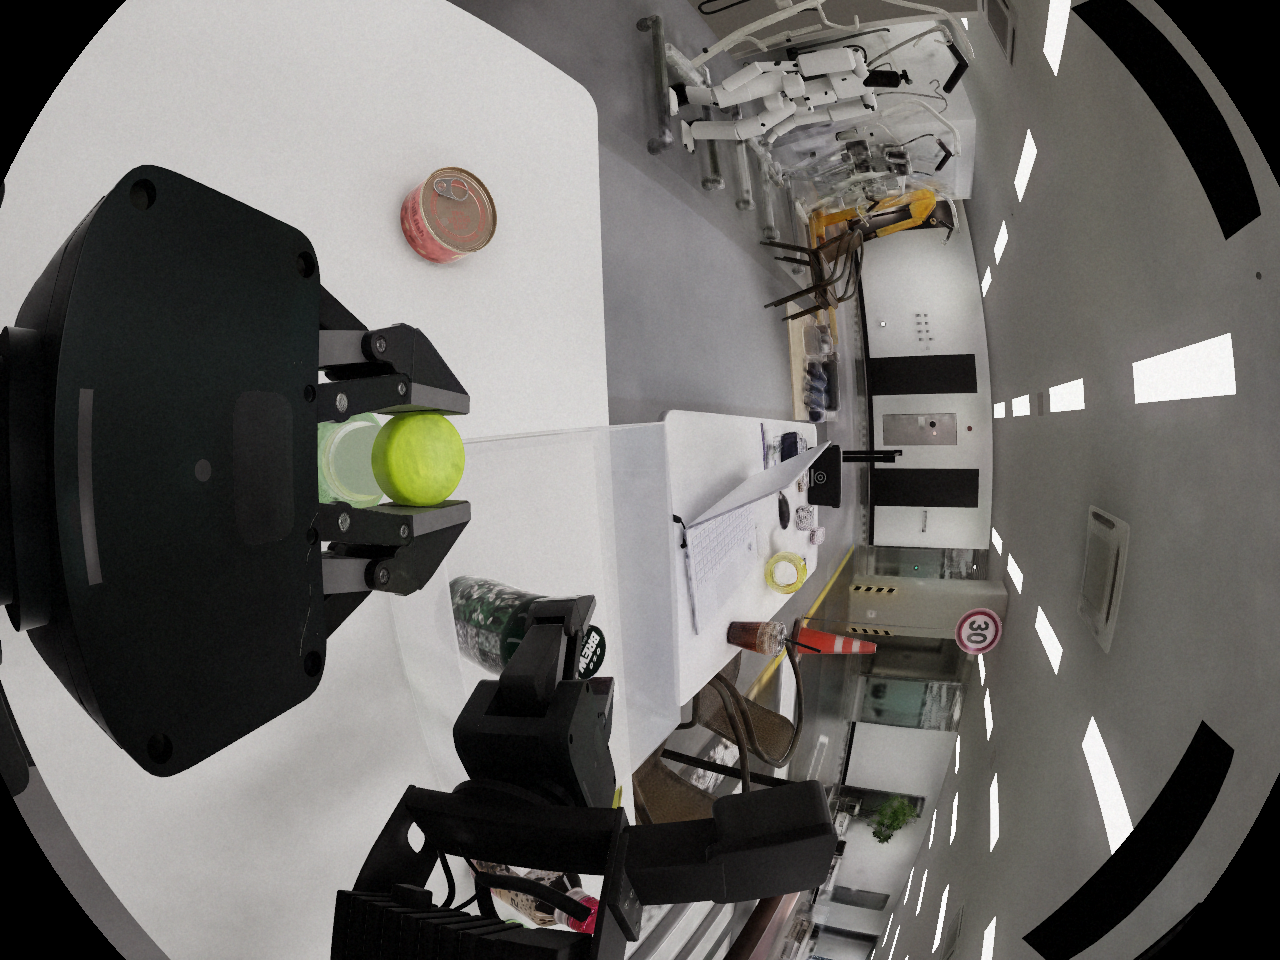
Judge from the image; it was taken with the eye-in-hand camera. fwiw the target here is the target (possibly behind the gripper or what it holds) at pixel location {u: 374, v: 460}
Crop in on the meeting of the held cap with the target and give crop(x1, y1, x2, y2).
crop(320, 360, 510, 550)
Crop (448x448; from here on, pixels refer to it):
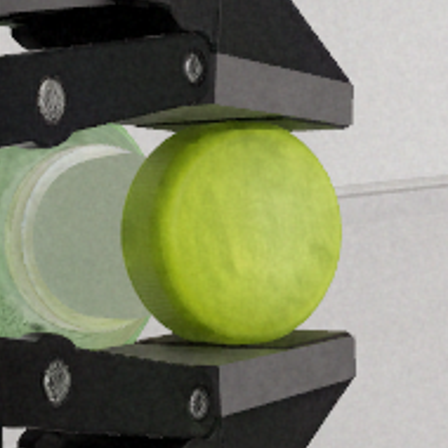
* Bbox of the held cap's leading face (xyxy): [119, 123, 306, 343]
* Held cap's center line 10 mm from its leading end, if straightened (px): [253, 231]
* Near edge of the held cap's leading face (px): [119, 238]
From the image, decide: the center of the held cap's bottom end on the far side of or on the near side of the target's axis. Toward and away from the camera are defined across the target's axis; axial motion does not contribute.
Far side
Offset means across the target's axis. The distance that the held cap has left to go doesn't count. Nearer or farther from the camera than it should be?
farther
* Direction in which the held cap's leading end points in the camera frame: [-0.82, -0.02, 0.57]
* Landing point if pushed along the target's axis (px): [139, 237]
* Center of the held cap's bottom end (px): [216, 233]
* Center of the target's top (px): [128, 236]
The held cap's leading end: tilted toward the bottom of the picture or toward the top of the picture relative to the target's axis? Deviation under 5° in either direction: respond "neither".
neither
